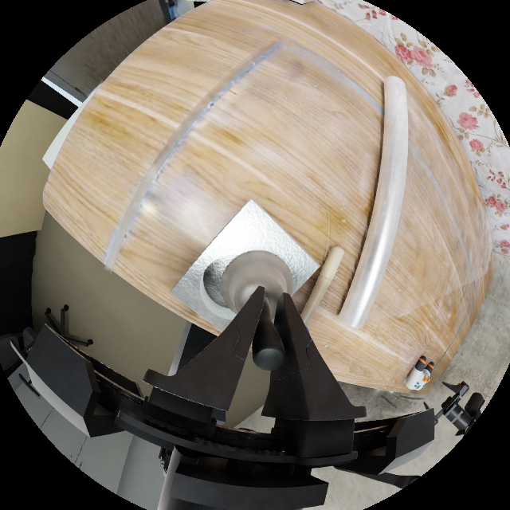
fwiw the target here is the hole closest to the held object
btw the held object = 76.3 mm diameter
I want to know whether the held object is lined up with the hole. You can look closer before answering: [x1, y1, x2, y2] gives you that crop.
[110, 190, 350, 430]
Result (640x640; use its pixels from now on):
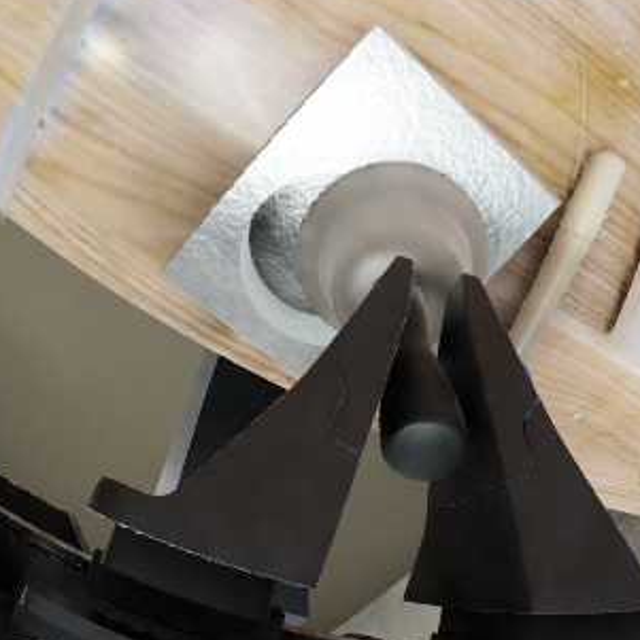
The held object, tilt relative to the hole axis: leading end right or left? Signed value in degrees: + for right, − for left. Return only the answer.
4
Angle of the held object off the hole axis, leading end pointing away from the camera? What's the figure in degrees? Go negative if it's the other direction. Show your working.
If it were straight, the held object would be seen about 22° from end-on
It's seen about 14° from end-on
Its rear end leans 22 - 14 = 8° towards the camera, so its leading end points away from the camera
Answer: 8
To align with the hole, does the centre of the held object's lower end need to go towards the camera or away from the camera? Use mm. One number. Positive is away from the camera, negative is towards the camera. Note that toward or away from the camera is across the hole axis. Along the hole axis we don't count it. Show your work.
Leading end at (393, 257), hole at (333, 265)
Gap along the axis ≈ 8.3 mm
Pushed straight in, it lands at (390, 250)
Its miss has a component of 4.4 px towards the camera
Scale that way ≈ 2.29 px/mm
Offset = 4.4 / 2.29 = 1.9 mm
Answer: 1.9
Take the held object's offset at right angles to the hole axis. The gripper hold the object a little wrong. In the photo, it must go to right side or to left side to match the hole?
Left side
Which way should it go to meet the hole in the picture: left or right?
Left
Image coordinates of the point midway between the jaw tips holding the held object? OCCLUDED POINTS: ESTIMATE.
(438, 274)
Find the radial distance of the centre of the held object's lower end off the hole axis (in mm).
23.9
